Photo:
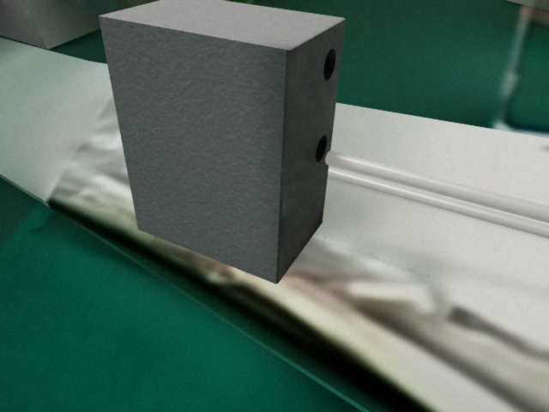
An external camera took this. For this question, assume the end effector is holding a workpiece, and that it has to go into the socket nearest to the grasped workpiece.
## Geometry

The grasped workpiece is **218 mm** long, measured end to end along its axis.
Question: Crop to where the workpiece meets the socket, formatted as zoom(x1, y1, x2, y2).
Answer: zoom(290, 110, 410, 230)
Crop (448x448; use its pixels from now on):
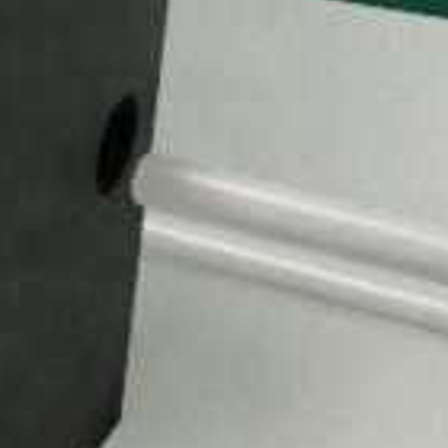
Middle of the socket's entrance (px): (117, 145)
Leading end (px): (137, 176)
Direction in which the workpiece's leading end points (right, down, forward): [-0.92, -0.28, 0.28]
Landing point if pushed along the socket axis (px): (102, 166)
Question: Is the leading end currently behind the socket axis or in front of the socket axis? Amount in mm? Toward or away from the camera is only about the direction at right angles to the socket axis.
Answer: 2.4 mm in front
